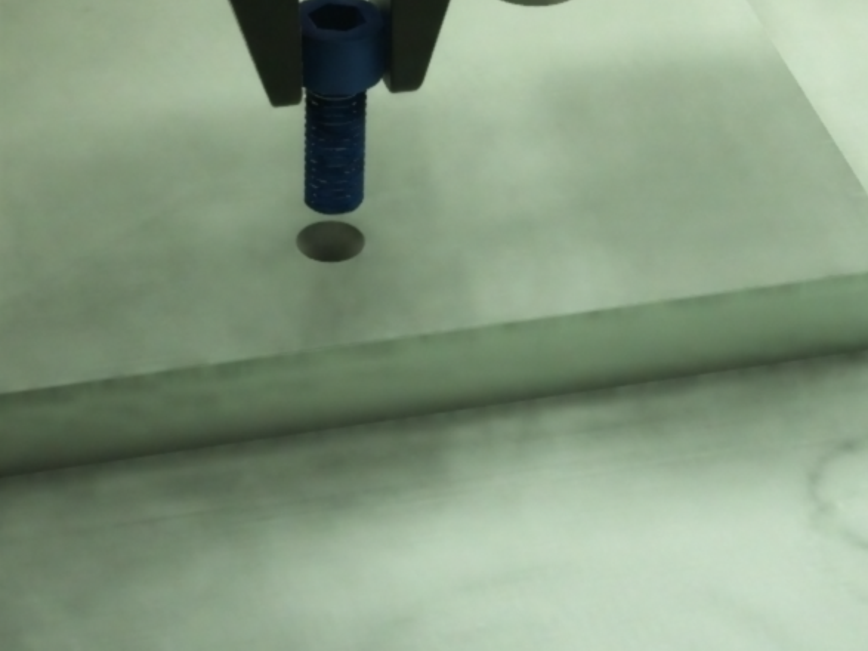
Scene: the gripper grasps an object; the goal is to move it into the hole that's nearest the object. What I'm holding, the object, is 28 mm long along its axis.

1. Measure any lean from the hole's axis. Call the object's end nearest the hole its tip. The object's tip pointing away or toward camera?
toward
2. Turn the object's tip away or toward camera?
away
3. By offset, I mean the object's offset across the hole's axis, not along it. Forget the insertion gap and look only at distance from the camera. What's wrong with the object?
Too far from the camera.
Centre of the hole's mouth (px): (330, 240)
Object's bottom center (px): (333, 200)
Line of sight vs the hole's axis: 53 degrees
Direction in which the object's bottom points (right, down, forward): [-0.07, 0.78, 0.62]
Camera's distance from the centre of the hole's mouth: 36.2 cm
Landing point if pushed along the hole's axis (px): (333, 225)
